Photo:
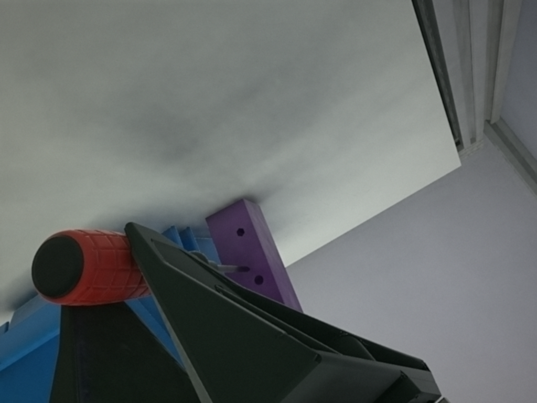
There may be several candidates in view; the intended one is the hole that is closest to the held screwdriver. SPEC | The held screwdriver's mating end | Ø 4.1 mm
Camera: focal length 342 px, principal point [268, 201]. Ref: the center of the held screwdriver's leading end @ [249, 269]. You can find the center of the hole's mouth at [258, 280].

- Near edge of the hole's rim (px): [263, 279]
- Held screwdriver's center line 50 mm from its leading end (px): [221, 268]
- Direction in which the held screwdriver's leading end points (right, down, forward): [0.26, 0.19, 0.95]
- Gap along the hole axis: 2.3 mm
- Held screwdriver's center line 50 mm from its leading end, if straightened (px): [216, 270]
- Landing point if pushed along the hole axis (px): [250, 269]

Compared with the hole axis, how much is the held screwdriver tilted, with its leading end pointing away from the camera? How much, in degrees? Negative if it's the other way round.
4.3

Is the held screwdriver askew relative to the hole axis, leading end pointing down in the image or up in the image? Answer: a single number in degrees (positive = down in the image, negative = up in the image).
0.7

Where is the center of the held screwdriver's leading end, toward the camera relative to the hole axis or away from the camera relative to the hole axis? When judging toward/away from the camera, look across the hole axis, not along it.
Away

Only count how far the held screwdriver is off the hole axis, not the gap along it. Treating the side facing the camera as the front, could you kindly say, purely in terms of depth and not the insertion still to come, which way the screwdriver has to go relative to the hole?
Toward the front

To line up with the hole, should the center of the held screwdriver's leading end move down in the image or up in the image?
Down

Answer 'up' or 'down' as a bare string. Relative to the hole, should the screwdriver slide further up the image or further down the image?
down
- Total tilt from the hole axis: 4.4°
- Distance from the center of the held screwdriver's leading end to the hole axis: 10.1 mm
